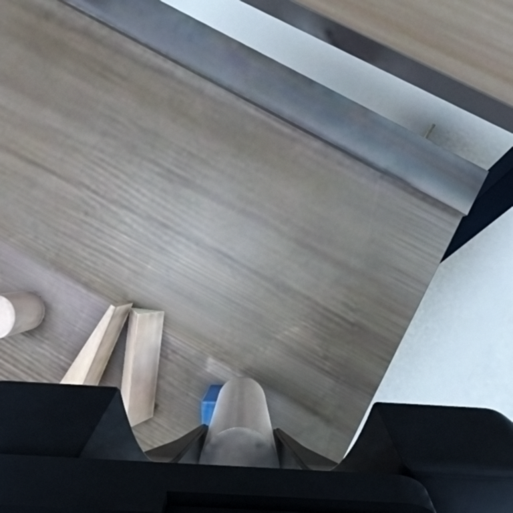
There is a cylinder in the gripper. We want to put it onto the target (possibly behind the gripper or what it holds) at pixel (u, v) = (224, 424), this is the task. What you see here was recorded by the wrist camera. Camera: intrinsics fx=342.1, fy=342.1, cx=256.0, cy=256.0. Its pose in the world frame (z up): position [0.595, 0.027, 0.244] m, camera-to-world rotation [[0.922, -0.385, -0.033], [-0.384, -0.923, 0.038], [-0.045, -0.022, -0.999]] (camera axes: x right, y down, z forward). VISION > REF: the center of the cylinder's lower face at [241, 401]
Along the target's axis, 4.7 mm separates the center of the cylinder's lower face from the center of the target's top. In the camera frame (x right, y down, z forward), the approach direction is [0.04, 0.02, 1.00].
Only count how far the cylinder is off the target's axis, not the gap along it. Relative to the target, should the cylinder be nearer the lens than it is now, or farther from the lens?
Farther

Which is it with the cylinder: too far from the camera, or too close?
Too close to the camera, 18.8 mm.

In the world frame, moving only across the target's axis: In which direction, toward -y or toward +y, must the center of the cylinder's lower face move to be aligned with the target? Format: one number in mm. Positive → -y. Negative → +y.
11.0

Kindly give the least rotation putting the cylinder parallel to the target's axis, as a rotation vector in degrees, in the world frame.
[5, -7, 0]

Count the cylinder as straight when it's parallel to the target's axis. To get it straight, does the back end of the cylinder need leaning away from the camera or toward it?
Away from the camera

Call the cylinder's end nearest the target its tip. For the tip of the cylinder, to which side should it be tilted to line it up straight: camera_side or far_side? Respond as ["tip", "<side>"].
["tip", "camera_side"]

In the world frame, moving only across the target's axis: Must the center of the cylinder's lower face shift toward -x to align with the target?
Yes

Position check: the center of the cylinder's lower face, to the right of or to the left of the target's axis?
Right

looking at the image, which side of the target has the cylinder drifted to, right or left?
right

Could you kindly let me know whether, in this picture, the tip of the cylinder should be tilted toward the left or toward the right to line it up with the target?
The tip should be tilted toward the right.

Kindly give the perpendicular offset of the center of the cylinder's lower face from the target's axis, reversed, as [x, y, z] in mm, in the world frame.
[-16.6, -11.0, 0.0]

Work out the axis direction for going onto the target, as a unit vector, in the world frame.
[0.00, 0.00, -1.00]
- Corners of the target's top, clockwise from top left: [201, 401], [247, 401], [248, 448], [201, 447]
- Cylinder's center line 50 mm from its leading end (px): [240, 431]
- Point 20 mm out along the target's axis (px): [219, 441]
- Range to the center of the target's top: 23.9 cm
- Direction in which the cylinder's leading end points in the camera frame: [-0.03, 0.14, 0.99]
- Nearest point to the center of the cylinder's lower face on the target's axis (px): [223, 428]
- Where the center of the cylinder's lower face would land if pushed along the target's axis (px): [242, 398]
